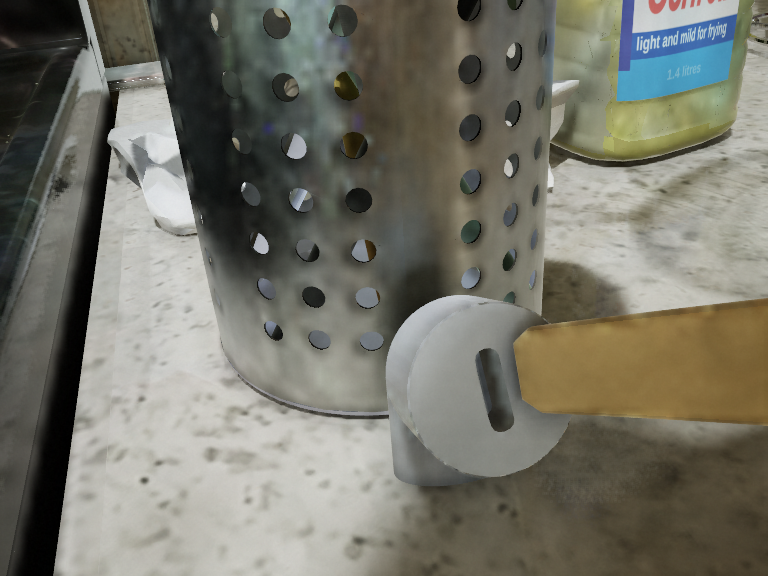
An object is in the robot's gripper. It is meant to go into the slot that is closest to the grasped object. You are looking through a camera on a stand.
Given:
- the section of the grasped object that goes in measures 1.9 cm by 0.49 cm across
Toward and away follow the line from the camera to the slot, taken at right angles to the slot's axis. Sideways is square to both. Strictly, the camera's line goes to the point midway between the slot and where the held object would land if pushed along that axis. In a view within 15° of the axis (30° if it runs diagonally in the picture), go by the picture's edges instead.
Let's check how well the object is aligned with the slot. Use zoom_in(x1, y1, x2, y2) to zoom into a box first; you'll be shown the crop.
zoom_in(400, 240, 710, 550)
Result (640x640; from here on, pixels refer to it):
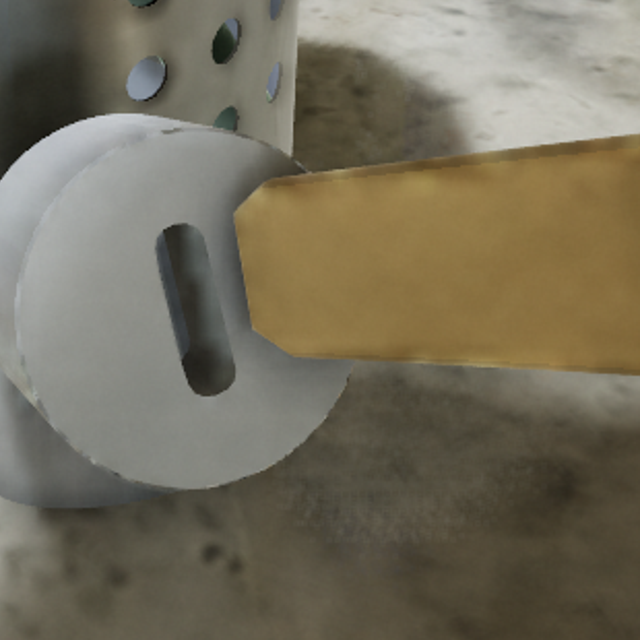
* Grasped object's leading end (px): (255, 268)
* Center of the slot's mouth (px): (195, 310)
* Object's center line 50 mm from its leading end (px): (519, 254)
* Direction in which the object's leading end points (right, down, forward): [-0.24, 0.13, 0.96]
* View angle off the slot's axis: 21°
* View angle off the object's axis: 24°
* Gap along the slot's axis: 1.9 mm
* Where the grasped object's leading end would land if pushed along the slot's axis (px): (249, 266)
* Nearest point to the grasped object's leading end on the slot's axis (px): (200, 313)
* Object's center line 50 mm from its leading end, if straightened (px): (482, 366)

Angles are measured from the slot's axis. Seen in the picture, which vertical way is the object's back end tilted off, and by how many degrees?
Up, 11°

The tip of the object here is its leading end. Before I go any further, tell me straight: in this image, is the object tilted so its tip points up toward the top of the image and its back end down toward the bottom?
No

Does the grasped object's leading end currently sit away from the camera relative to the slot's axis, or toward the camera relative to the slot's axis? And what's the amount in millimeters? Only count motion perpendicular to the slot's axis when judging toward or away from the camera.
Away, 3.5 mm

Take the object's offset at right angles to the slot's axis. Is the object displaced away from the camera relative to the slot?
Yes

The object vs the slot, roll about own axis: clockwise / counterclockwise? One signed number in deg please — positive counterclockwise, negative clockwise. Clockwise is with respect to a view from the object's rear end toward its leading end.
-8

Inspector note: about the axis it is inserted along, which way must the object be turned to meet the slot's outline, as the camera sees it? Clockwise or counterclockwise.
counterclockwise
